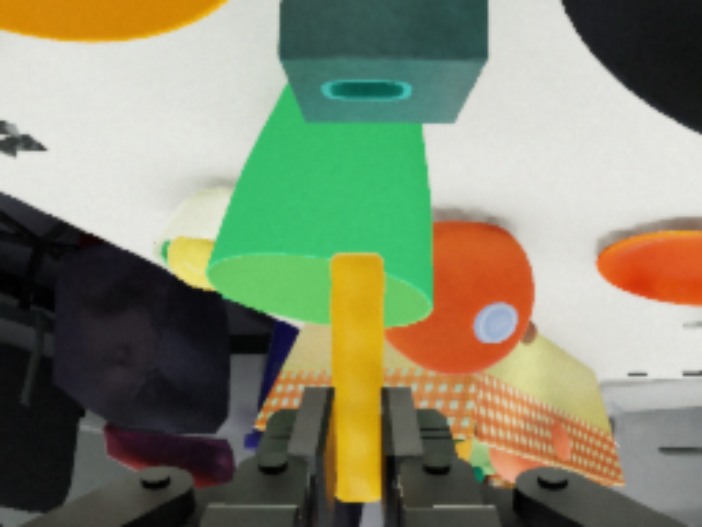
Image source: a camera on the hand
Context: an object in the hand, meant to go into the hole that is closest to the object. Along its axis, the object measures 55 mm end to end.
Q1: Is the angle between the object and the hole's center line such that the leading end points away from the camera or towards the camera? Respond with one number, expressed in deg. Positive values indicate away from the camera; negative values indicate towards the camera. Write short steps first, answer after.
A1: If it were straight, the object would be seen about 88° from end-on
It's seen about 96° from end-on
Its tail end leans 96 - 88 = 8° away from the camera, so its leading end points towards the camera
=> -8
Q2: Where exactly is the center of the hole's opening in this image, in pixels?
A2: (366, 90)
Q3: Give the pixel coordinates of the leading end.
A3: (357, 254)
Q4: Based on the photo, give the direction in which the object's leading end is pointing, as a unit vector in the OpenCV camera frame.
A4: [0.01, -0.98, -0.20]
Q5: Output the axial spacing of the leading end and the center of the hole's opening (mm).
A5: 34.3 mm
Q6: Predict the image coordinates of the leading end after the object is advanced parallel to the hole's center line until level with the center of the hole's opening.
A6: (359, 95)
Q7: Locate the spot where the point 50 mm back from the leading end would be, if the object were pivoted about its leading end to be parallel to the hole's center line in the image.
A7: (356, 486)
